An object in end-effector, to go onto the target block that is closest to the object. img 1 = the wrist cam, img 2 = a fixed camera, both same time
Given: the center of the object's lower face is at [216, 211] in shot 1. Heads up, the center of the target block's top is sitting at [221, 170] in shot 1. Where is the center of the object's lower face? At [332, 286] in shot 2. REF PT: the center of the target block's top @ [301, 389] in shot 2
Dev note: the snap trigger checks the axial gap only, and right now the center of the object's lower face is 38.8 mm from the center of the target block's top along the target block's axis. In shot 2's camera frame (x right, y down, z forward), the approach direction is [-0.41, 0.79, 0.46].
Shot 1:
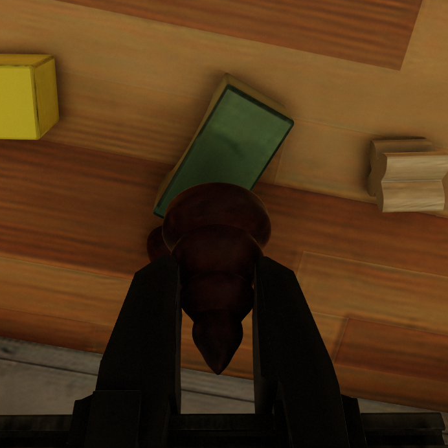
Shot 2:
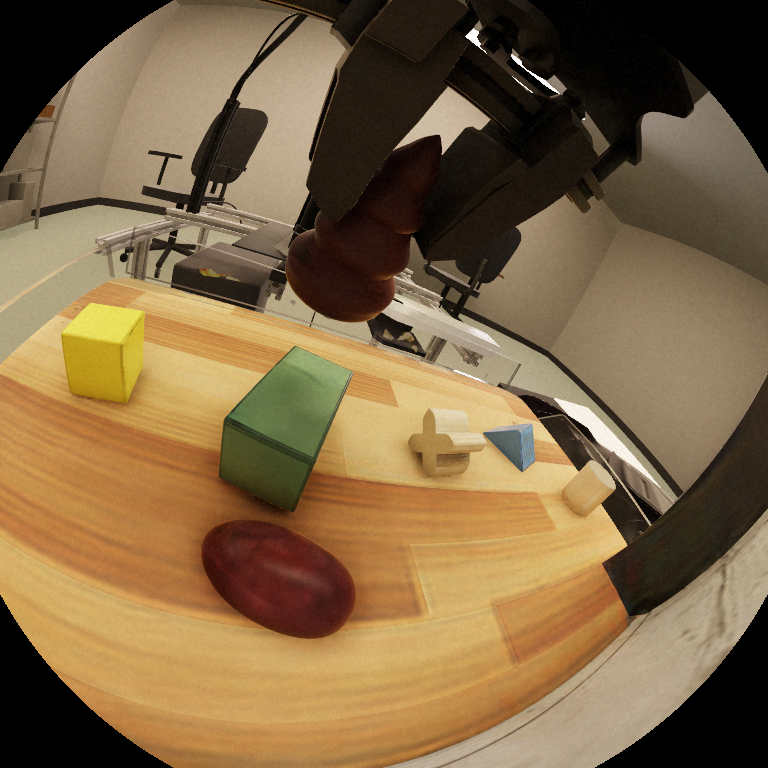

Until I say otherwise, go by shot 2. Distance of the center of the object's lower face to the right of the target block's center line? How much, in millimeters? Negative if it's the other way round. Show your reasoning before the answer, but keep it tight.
Leading end at [332, 286], target block at [301, 389]
Gap along the axis ≈ 38.8 mm
Pushed straight on, it lands at [295, 388]
Its miss has a component of 6.0 px to the left
Scale that way ≈ 2.77 px/mm
Offset = 6.0 / 2.77 = 2.2 mm
Answer: -2.2

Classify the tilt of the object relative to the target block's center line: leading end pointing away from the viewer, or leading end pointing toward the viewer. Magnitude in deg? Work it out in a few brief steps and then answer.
If it were straight, the object would be seen about 76° from end-on
It's seen about 53° from end-on
Its tail end leans 76 - 53 = 23° toward the viewer, so its leading end points away from the viewer
Answer: 23° away

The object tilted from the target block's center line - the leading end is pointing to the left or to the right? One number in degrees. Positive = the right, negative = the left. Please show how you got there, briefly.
Leading end at [332, 286]
50 mm back along its center line: [432, 143]
If it were straight, that would be at [402, 136]
The difference has a component of 27.8 px to the right
At about 3.98 px/mm, that's 27.8 / 3.98 = 7.0 mm
Its tail end leans asin(7.0 / 50) = 8° that way, so its leading end points to the left
Answer: -8
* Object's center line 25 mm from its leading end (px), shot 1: [217, 278]
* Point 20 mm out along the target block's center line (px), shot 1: [222, 190]
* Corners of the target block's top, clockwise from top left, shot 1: [227, 83], [296, 122], [216, 248], [150, 214]
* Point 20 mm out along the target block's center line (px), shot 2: [318, 341]
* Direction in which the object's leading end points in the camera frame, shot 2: [-0.52, 0.48, 0.71]
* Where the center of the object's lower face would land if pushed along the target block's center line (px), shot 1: [215, 169]

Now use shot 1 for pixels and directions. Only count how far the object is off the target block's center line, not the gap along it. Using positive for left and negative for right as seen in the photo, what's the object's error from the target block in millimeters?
+2.2 mm

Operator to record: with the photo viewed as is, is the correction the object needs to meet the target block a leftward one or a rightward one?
Rightward
